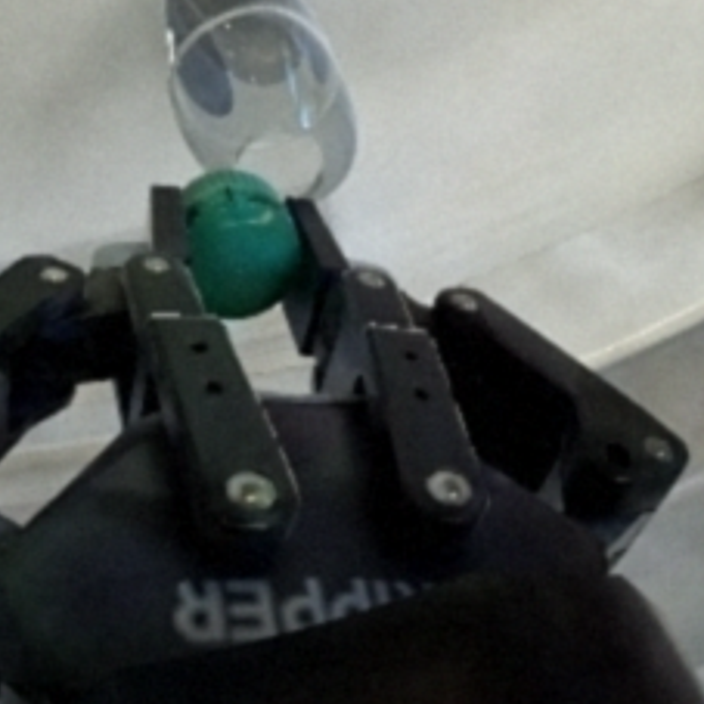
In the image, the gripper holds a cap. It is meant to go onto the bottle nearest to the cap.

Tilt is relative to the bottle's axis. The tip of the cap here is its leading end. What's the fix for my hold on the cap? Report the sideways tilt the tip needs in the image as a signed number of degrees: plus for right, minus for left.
6.8°
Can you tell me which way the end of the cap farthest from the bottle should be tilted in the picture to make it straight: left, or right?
Left
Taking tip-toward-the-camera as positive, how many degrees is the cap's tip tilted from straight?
-11.1 degrees
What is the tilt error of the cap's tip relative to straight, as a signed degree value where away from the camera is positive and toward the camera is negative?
+11.1°
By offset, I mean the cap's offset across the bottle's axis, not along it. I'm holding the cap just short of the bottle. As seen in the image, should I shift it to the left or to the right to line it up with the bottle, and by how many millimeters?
To the right, 15.4 mm
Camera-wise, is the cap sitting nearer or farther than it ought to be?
farther
